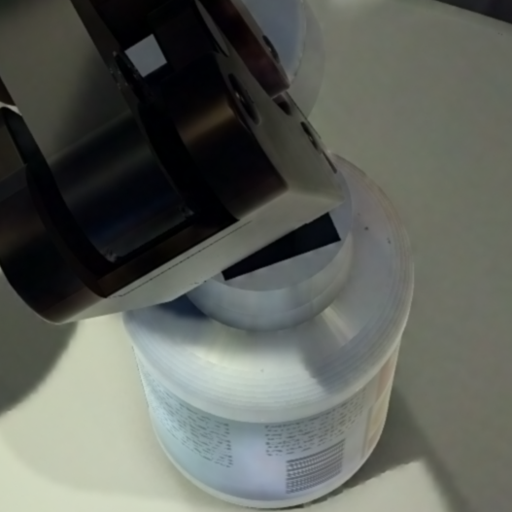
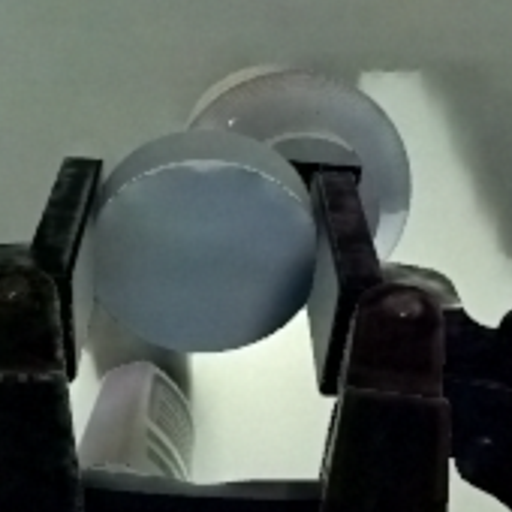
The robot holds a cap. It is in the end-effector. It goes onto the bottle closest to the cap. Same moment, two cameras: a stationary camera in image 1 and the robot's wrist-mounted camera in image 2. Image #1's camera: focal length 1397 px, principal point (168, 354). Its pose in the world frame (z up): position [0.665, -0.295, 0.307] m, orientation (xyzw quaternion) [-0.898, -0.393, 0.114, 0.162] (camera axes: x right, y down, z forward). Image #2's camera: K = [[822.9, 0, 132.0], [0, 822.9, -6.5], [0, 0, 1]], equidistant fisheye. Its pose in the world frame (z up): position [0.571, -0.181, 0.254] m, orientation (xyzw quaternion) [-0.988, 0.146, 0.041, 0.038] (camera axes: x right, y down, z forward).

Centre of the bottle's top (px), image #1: (261, 209)
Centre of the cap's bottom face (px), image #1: (211, 72)
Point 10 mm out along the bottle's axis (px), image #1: (260, 180)
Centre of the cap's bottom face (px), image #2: (203, 228)
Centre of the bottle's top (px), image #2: (303, 214)
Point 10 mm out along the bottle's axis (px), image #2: (309, 225)
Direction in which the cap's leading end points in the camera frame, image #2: [0.09, -0.26, 0.96]
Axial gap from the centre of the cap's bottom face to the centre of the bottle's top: 15.2 mm
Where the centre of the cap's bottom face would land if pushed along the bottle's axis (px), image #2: (204, 211)
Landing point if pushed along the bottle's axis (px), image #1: (215, 121)
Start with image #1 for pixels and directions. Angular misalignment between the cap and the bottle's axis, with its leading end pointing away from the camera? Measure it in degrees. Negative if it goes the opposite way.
8
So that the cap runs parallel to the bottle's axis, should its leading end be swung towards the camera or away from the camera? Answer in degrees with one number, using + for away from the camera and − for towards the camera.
-8
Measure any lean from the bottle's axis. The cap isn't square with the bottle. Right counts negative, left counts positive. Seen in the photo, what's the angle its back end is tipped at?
17°
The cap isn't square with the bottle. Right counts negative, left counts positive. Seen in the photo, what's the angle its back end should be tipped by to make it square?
-17°
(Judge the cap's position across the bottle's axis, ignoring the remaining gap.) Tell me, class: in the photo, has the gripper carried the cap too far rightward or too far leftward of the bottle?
It has carried it too far leftward.
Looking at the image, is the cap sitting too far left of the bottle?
Yes
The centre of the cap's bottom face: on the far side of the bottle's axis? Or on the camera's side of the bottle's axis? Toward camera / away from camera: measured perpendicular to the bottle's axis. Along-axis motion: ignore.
Far side
